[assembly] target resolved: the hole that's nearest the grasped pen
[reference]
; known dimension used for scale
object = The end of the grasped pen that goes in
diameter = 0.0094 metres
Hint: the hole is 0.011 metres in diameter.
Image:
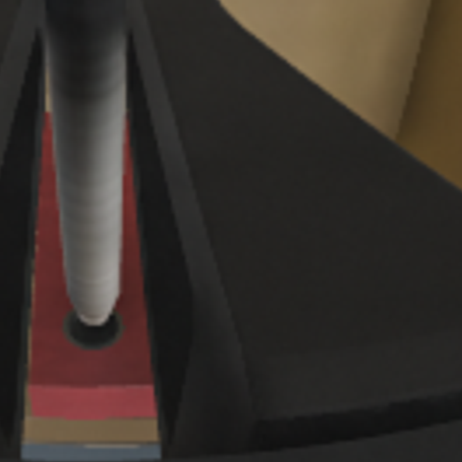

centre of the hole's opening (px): [93, 326]
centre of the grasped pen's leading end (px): [94, 314]
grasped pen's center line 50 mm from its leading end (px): [91, 225]
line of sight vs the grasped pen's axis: 20°
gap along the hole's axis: 1.7 mm
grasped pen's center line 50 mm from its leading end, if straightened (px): [88, 178]
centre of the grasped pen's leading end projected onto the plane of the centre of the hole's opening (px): [94, 318]
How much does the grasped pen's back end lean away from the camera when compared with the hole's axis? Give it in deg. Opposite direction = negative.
-13
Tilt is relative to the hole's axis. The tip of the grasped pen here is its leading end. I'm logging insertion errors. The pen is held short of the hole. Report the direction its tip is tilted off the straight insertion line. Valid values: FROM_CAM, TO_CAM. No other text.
FROM_CAM
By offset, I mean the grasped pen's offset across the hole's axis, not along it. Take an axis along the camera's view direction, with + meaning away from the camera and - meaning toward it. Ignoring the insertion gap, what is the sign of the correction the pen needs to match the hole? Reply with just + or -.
-
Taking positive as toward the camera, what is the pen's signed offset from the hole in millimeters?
-2.2 mm
